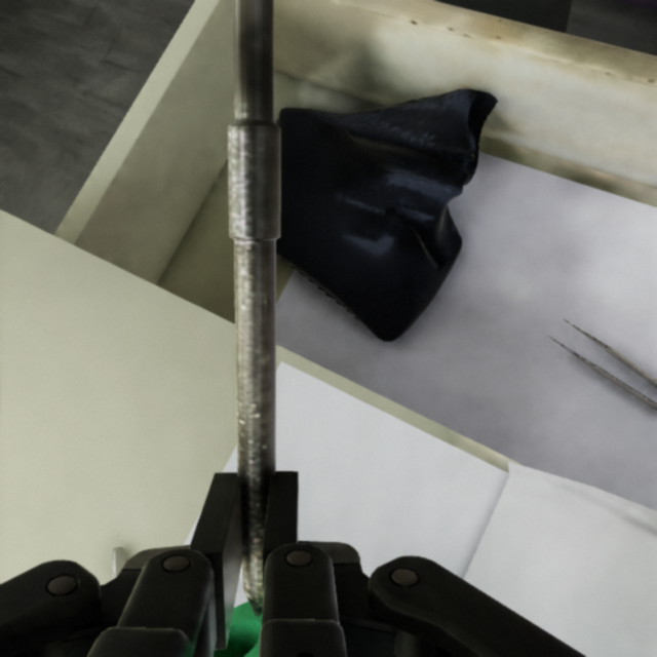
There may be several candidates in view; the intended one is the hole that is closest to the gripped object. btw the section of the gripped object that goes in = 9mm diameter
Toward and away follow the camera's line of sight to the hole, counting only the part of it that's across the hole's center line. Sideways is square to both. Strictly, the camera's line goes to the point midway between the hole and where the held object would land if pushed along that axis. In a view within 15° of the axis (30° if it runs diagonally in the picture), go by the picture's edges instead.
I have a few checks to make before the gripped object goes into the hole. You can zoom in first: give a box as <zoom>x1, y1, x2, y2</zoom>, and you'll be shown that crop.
<zoom>120, 457, 320, 657</zoom>
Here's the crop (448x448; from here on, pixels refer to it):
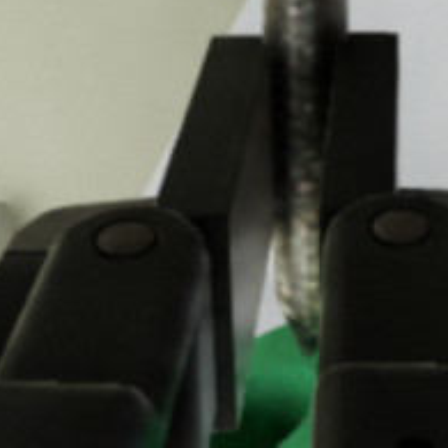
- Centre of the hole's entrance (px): x=259, y=413
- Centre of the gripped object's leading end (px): x=308, y=354
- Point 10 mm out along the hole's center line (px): x=218, y=343
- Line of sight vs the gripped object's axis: 53°
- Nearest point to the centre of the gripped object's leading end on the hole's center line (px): x=255, y=405
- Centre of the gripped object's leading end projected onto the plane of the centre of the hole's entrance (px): x=312, y=362
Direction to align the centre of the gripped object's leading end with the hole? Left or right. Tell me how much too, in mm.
8 mm left
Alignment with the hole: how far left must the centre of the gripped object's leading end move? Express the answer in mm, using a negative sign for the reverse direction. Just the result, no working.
8
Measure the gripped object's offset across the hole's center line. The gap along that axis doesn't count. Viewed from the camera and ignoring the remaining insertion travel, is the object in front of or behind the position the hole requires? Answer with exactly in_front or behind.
behind
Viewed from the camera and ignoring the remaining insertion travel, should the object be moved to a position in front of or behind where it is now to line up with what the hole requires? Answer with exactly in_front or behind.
in_front
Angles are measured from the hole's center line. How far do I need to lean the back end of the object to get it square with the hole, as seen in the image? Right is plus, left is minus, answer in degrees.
-24°
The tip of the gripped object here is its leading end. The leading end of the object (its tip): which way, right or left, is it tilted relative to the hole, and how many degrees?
Left, 24°
